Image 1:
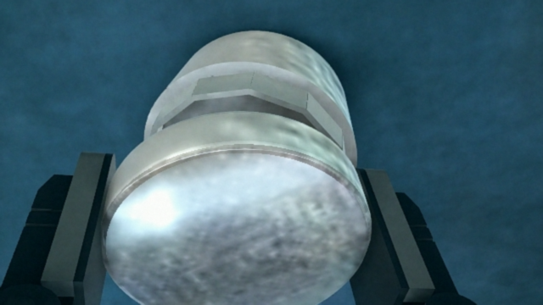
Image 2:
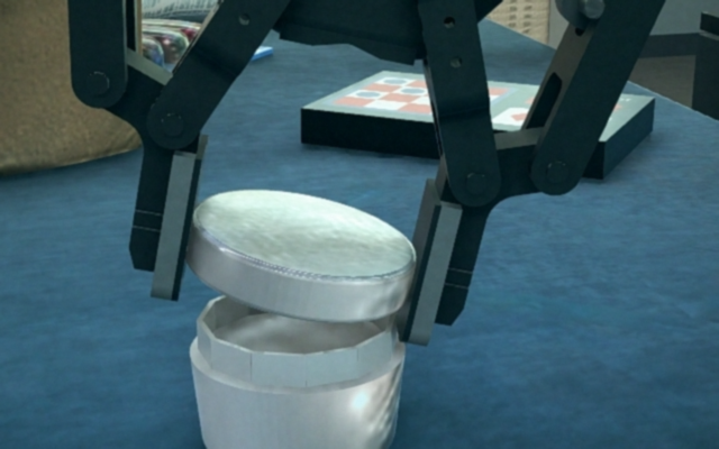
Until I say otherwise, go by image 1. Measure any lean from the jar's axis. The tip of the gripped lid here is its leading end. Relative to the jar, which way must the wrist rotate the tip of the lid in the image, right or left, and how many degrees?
Right, 12 degrees
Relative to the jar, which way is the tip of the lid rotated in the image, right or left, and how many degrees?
Left, 12 degrees
